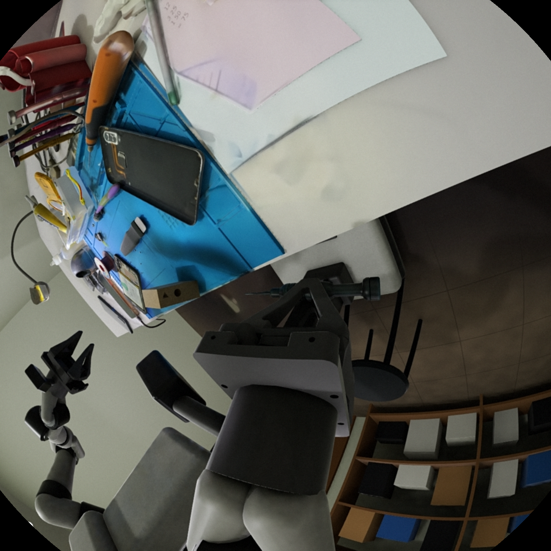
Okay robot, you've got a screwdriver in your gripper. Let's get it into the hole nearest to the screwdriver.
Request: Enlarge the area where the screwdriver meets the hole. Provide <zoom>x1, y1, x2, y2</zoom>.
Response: <zoom>150, 210, 310, 370</zoom>
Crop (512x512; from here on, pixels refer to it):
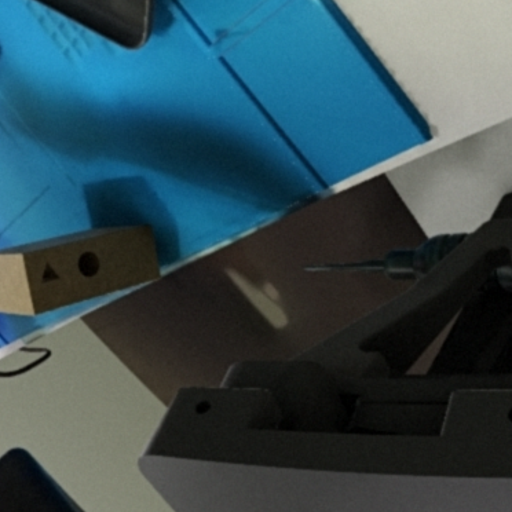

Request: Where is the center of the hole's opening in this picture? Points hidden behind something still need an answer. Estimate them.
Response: x=88, y=264

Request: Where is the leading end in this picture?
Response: x=301, y=268

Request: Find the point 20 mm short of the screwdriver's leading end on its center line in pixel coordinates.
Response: x=364, y=266

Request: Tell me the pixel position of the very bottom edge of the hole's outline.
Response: x=89, y=277

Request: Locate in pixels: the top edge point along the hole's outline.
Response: x=88, y=251

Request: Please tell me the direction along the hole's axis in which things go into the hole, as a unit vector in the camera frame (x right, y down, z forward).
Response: [-0.82, 0.06, 0.57]

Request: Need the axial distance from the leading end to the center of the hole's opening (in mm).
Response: 113.3 mm

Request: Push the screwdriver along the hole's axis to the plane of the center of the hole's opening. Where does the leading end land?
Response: x=88, y=270

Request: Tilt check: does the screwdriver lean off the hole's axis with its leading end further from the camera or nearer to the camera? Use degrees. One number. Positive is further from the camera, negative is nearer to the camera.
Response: -11

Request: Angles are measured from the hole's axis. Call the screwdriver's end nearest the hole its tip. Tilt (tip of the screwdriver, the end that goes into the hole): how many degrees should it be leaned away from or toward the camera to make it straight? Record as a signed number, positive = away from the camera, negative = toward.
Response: 11°
